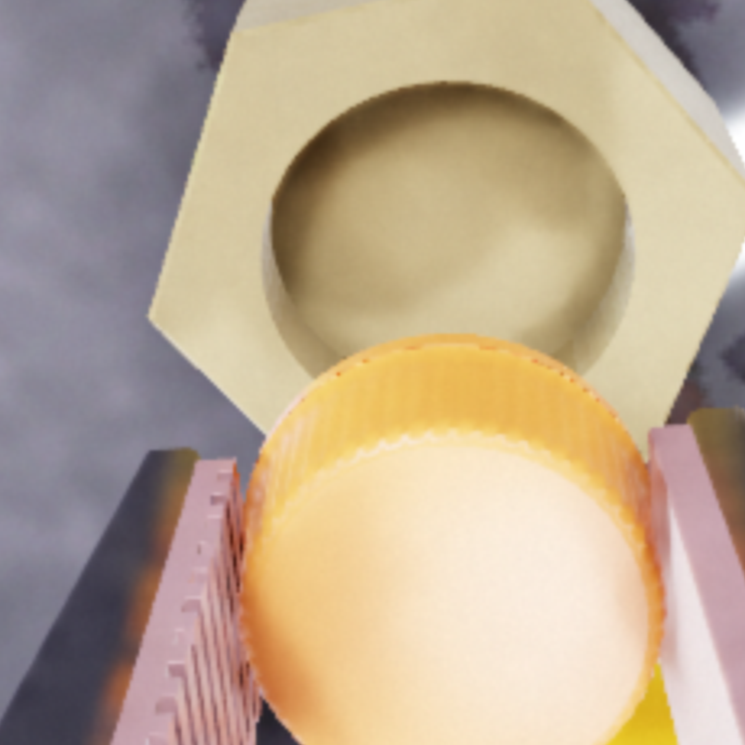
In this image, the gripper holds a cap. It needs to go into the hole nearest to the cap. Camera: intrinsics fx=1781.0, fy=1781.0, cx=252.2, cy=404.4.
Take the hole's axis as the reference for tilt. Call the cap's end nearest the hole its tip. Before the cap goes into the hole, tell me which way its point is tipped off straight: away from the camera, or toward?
Away

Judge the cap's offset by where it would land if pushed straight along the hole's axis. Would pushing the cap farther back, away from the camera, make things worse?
Yes

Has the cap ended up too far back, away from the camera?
Yes
